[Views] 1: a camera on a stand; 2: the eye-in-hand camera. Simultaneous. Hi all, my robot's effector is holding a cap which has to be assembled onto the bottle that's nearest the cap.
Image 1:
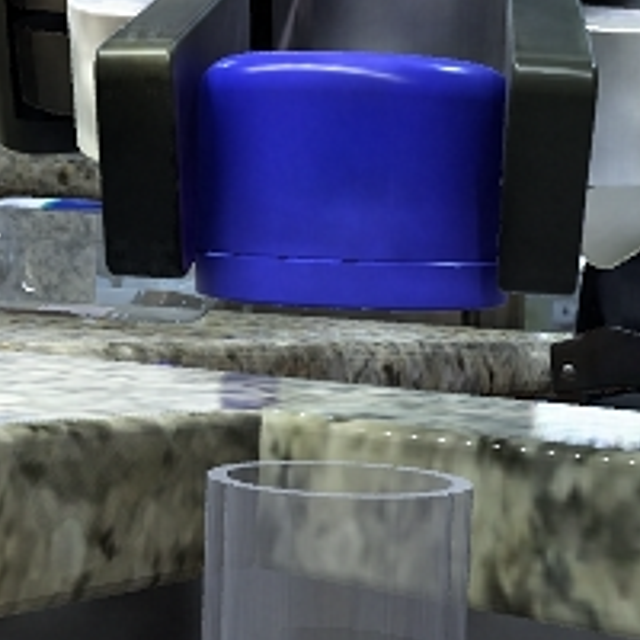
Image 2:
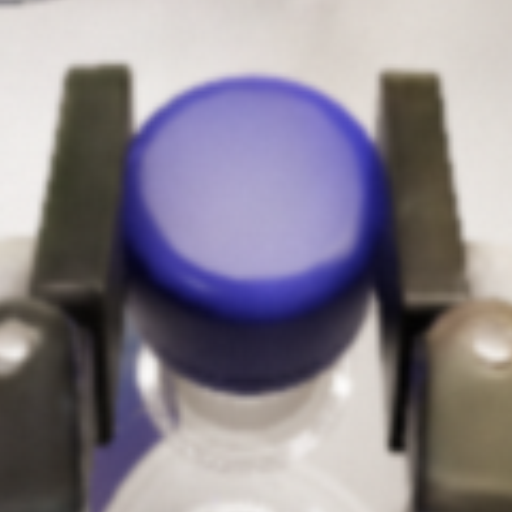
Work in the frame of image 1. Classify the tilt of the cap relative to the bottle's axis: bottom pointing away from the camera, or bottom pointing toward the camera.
away
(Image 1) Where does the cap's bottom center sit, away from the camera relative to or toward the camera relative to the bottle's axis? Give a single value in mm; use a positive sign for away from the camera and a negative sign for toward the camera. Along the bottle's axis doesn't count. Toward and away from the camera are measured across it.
3.0
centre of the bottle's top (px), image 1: (340, 477)
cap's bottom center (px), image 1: (351, 298)
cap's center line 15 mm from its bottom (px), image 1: (356, 140)
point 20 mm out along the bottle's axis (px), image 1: (350, 267)
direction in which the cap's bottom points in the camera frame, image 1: [-0.04, 0.99, 0.13]
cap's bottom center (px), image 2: (249, 273)
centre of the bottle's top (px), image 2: (248, 305)
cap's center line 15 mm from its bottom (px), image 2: (252, 211)
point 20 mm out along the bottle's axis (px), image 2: (249, 239)
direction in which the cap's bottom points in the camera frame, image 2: [-0.06, 0.65, 0.76]
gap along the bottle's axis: 17.0 mm
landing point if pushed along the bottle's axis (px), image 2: (248, 327)
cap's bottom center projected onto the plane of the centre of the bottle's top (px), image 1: (343, 474)
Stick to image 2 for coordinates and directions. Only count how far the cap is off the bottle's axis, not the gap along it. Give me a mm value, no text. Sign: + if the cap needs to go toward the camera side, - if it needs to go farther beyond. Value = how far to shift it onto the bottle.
-3.0
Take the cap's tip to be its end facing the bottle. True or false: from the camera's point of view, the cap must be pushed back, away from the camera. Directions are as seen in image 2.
True
